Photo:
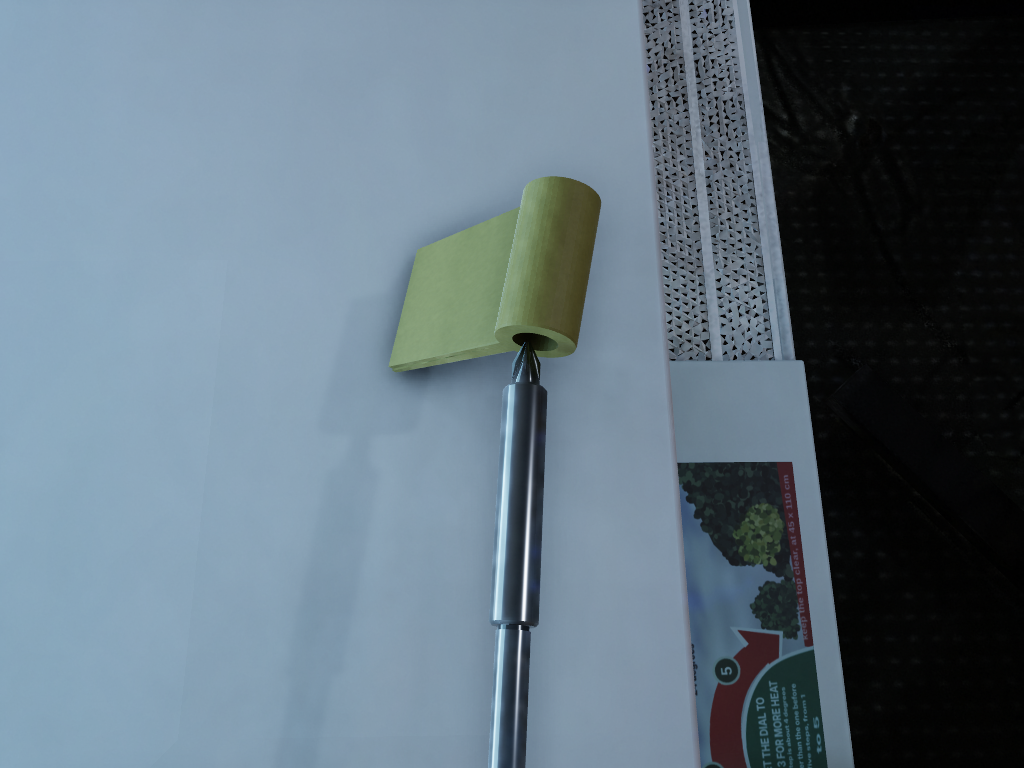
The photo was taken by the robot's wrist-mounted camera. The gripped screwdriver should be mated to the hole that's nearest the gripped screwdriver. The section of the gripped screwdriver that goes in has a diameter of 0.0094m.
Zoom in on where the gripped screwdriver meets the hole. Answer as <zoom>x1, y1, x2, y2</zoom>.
<zoom>420, 310, 580, 470</zoom>
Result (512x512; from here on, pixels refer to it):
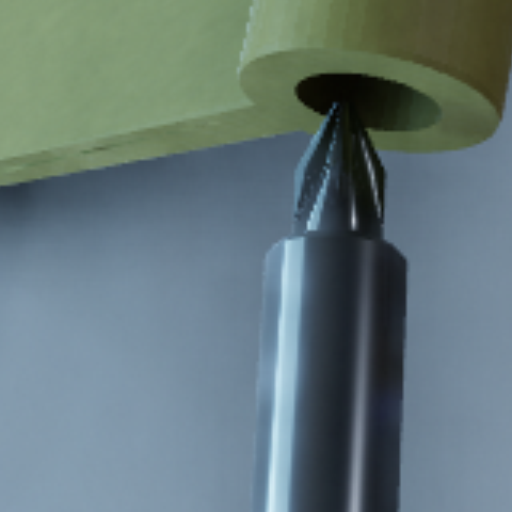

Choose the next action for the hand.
Tilt the gripped screwdriver's tail end 7° to the left and 5° further from the camera, pivoting on its leading end. Shift the gripped screwdriver 2 mm to the right. Then guide it straight in.

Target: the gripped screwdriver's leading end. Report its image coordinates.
x=344, y=103

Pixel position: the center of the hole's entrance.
x=368, y=102

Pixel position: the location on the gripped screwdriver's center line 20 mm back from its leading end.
x=330, y=383

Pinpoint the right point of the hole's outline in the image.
x=442, y=116

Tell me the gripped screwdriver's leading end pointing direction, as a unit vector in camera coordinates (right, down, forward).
[0.05, -0.92, 0.38]

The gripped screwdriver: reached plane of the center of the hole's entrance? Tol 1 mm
Yes

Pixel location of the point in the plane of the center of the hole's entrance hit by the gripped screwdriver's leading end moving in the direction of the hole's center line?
x=344, y=100
